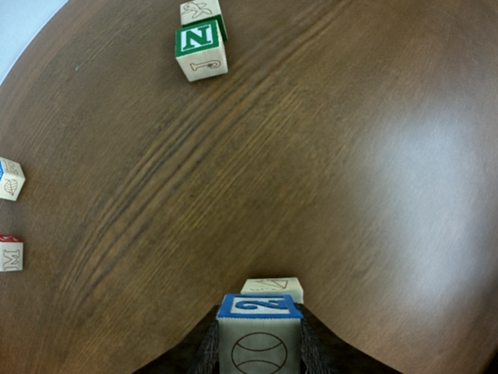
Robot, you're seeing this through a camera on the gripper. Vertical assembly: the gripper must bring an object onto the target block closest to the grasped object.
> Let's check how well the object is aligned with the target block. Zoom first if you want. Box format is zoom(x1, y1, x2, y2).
zoom(180, 204, 350, 374)
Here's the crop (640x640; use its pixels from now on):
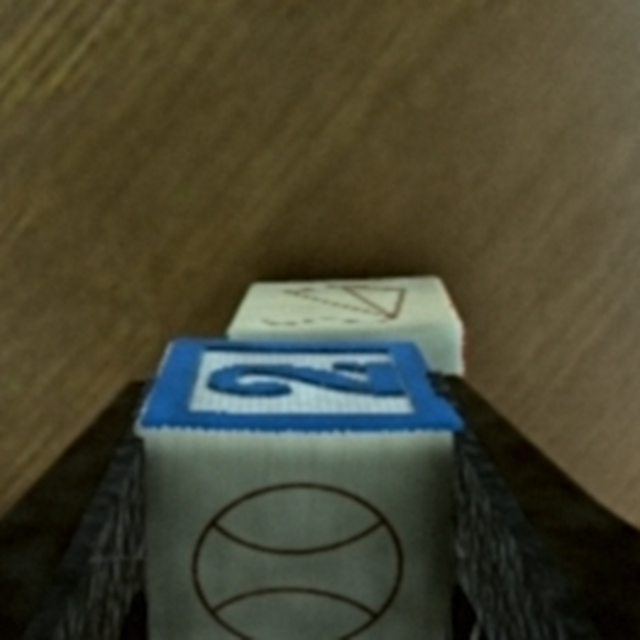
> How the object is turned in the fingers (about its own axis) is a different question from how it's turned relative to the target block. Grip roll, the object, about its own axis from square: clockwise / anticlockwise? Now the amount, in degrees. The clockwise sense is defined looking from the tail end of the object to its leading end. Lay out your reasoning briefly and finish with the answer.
Across its leading end, its midline runs from [168, 446] to [413, 449]
Square in the fingers, that would run from [168, 449] to [414, 445]
So it's rolled about 2° clockwise
Answer: clockwise, 2°
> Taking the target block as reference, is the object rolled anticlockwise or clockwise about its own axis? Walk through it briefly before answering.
Across its leading end, its midline runs from [168, 446] to [413, 449]
Matched to the target block, that would run from [169, 452] to [414, 443]
So it's rolled about 3° clockwise
Answer: clockwise
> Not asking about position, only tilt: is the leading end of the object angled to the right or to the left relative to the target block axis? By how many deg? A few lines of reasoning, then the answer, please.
Leading end at [291, 450]
30 mm back along its center line: [297, 570]
If it were straight, that would be at [270, 569]
The difference has a component of 27.4 px to the right
At about 10.94 px/mm, that's 27.4 / 10.94 = 2.5 mm
Its tail end leans asin(2.5 / 30) = 5° that way, so its leading end points to the left
Answer: left, 5°
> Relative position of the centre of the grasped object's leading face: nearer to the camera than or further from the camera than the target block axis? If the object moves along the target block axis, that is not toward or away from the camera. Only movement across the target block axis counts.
further
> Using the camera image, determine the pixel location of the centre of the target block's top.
[346, 440]
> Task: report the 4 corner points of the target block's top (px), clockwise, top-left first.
[221, 331], [466, 323], [464, 534], [231, 540]
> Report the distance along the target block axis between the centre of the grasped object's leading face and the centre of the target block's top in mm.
2.8 mm
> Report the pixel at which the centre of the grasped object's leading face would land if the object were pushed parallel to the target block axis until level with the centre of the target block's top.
[293, 442]
